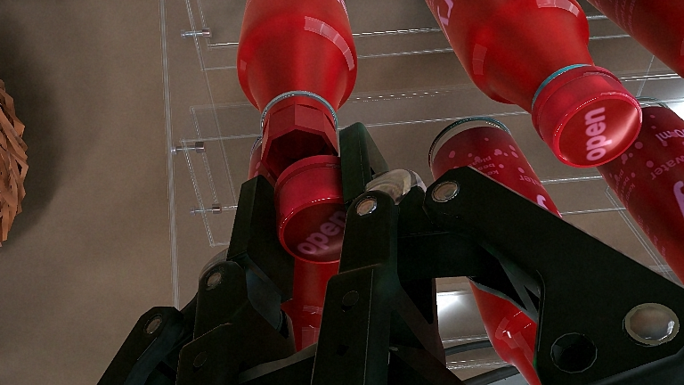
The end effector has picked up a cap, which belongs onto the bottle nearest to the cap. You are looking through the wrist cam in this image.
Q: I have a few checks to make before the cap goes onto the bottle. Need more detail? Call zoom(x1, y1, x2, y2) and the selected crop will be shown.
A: zoom(200, 70, 410, 280)
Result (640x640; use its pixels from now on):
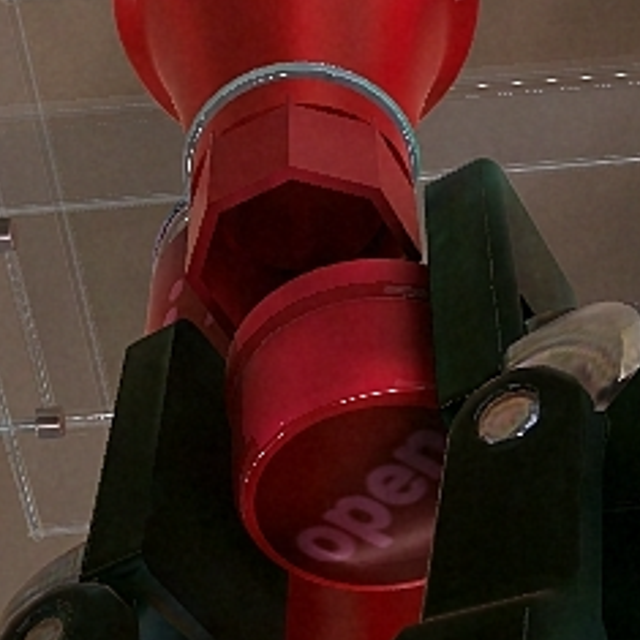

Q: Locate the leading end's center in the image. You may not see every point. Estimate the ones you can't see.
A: [371, 372]

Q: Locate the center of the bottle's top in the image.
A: [303, 267]

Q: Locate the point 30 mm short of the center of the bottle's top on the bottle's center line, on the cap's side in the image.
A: [306, 465]

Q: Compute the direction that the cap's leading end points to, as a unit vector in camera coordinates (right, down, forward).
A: [-0.10, -0.68, 0.73]

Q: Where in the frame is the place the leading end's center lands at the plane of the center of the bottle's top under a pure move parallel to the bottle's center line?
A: [367, 319]

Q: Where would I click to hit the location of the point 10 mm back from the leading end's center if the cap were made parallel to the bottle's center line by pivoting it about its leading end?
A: [376, 438]

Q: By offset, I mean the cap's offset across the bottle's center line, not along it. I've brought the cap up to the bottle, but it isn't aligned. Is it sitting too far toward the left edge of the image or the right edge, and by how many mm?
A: The right edge, 6.4 mm

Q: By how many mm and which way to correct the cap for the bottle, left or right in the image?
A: 6.4 mm left

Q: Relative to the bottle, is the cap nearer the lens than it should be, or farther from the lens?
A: Farther

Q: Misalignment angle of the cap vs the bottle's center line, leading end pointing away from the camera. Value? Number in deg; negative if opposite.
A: -4

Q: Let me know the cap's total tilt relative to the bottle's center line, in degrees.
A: 4
